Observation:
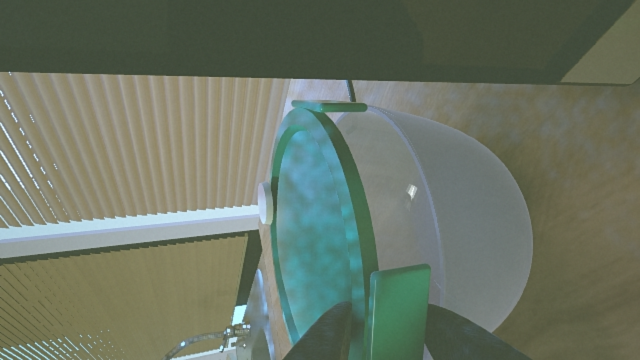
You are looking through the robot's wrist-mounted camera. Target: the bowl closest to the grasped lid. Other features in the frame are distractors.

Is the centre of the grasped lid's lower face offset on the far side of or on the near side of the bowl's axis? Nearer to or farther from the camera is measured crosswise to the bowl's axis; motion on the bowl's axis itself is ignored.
far side
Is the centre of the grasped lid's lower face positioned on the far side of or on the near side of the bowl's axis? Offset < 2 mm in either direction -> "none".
far side
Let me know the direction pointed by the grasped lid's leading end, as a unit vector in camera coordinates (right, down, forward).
[0.94, -0.07, 0.34]
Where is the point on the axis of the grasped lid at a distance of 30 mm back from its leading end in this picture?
(289, 250)
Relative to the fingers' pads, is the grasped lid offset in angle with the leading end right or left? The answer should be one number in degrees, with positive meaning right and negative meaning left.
67
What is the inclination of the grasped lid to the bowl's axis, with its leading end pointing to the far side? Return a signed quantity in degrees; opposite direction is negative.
1
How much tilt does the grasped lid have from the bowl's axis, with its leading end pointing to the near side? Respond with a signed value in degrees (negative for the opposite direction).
-1
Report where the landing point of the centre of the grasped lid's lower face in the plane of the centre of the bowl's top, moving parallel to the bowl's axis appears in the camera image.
(354, 242)
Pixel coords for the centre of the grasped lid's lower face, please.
(343, 243)
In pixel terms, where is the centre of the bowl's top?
(359, 239)
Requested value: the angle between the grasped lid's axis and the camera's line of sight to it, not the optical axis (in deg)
67°
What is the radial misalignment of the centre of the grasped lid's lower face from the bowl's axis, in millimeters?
7 mm
